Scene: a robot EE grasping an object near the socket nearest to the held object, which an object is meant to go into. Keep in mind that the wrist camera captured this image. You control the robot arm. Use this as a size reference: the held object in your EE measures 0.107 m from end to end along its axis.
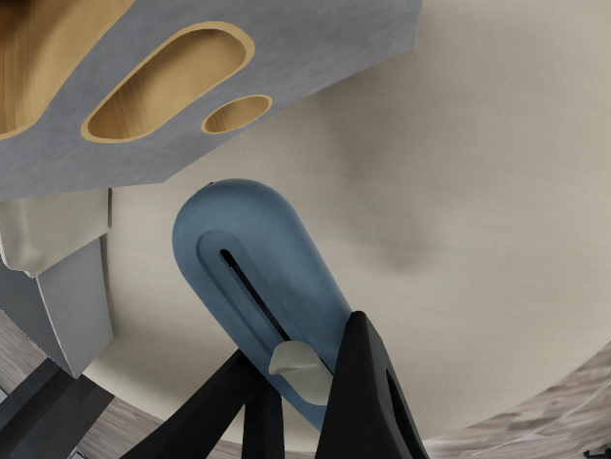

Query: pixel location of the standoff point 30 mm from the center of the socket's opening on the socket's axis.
(215, 234)
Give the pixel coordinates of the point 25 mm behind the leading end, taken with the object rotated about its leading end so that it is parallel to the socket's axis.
(248, 296)
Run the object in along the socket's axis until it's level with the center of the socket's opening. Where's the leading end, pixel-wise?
(173, 112)
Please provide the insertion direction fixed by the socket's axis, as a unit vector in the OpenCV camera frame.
[-0.40, -0.92, -0.04]
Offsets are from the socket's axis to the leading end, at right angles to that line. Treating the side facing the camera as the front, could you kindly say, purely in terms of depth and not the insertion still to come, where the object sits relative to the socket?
Behind it
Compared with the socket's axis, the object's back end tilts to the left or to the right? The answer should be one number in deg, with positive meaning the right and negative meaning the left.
+9
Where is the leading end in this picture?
(201, 188)
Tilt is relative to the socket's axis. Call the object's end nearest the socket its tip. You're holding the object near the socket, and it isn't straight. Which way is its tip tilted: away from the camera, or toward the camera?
toward
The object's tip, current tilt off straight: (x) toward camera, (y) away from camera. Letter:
x
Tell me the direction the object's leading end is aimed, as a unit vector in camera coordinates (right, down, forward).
[-0.47, -0.83, -0.28]
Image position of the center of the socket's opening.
(162, 91)
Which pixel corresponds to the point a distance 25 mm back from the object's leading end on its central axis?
(260, 281)
